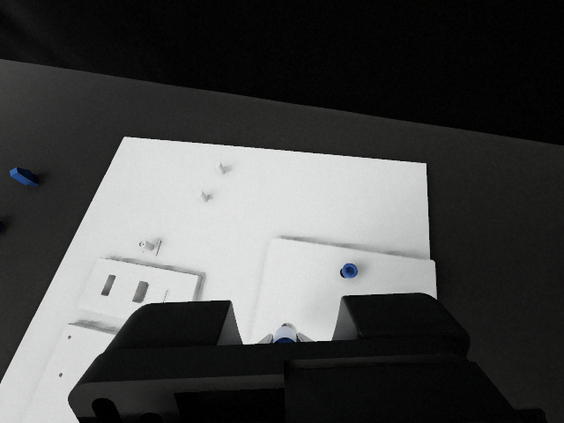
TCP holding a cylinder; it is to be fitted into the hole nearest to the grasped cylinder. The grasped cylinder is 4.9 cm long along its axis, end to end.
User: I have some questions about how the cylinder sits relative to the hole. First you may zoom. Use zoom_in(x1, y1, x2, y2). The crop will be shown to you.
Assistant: zoom_in(230, 280, 330, 380)
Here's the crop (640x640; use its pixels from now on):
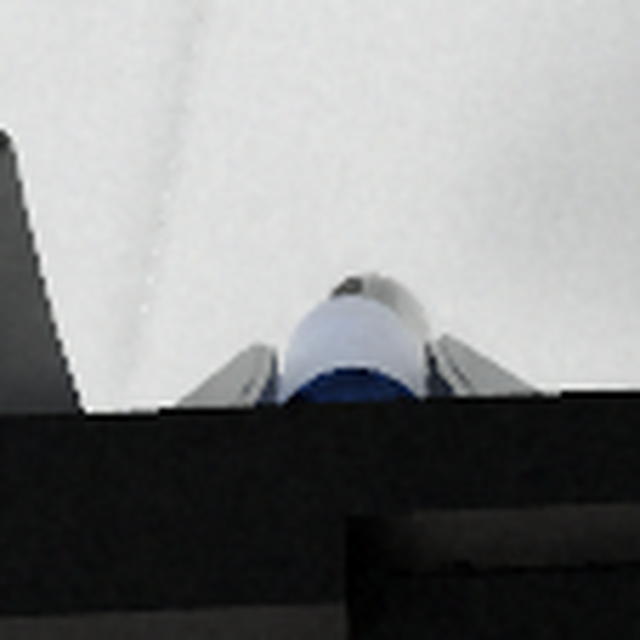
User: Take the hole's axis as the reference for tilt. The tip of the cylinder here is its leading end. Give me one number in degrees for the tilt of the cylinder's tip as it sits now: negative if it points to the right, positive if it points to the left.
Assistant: +6°
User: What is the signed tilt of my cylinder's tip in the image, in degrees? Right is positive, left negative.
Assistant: -6°
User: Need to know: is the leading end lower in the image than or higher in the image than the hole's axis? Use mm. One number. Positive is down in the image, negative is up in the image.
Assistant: 0
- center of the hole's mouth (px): (370, 343)
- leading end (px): (353, 371)
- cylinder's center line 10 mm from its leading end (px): (353, 387)
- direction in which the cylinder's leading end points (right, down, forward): [0.01, 0.33, 0.94]
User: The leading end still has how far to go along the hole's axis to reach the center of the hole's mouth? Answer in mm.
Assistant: Can't tell exactly when looking along the axis: probably 24 to 48 mm. A look from the side would help.
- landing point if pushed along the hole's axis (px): (374, 342)
